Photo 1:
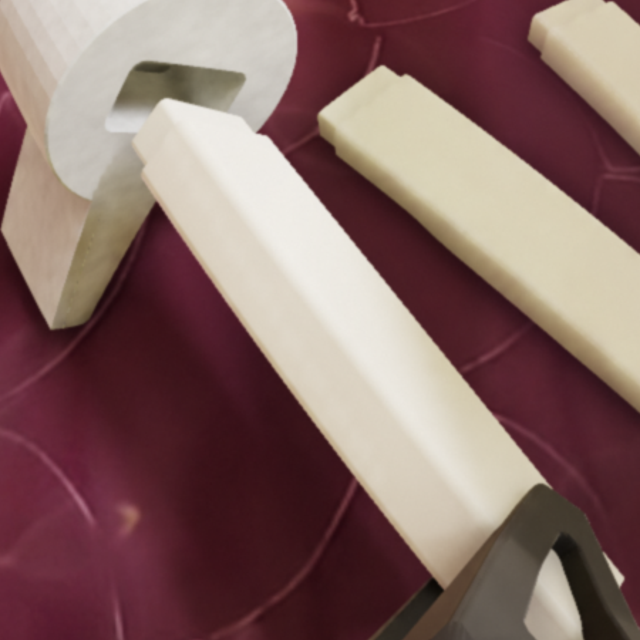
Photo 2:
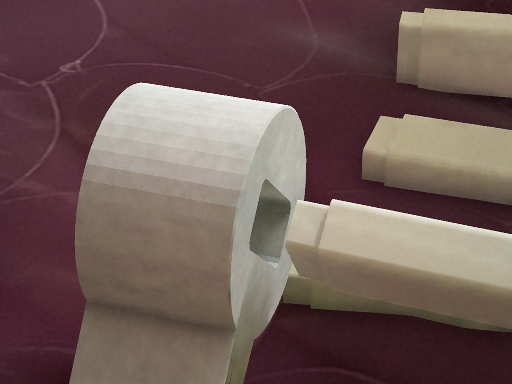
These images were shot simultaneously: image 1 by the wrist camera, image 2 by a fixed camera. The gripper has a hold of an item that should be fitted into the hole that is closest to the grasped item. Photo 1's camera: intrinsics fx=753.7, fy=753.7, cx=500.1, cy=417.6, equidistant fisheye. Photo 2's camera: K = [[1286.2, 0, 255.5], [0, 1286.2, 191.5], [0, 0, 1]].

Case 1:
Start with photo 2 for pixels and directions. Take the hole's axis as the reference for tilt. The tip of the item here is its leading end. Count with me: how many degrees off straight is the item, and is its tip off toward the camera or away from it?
2 degrees, toward the camera.
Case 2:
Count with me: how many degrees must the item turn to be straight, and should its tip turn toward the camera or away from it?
2 degrees, away from the camera.
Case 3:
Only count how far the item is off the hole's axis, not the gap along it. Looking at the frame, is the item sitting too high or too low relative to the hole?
Too low
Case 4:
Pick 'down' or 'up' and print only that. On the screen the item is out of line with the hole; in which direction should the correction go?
up
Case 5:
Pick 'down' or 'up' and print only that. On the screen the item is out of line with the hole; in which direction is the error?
down
